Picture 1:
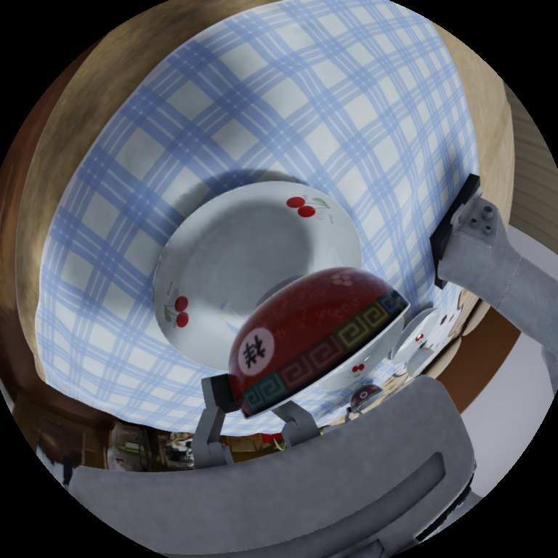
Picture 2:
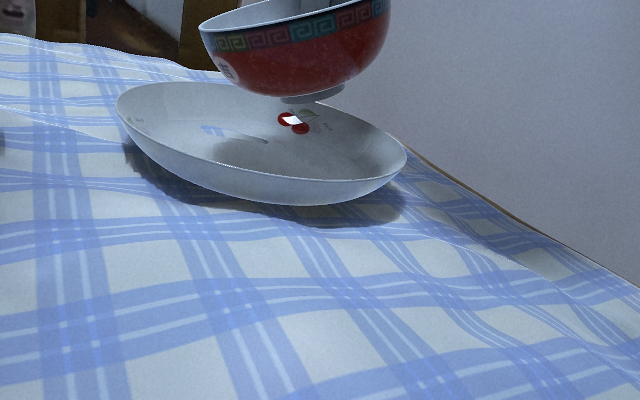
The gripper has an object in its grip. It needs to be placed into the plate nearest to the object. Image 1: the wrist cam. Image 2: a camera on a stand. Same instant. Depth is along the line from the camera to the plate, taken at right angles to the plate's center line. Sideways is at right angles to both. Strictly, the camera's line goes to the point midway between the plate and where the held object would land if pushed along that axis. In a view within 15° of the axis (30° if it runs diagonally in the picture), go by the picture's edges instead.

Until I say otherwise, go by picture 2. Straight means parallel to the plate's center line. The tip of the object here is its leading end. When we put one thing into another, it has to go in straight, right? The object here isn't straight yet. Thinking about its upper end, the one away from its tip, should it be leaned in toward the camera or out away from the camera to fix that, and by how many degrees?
Out away from the camera, 5 degrees.
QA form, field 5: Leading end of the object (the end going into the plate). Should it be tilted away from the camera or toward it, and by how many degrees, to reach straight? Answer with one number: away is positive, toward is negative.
-5°
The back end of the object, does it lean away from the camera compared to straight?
No
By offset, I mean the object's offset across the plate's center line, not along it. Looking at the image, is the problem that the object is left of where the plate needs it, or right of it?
It's right of it.
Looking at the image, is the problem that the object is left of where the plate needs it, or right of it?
It's right of it.
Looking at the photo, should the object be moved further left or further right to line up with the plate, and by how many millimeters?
Further left, 24.2 mm
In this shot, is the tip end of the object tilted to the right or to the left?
It's tilted to the right.
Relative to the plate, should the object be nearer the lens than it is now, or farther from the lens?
Farther
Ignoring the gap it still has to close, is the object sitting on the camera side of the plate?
Yes
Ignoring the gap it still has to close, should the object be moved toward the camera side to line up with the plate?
No
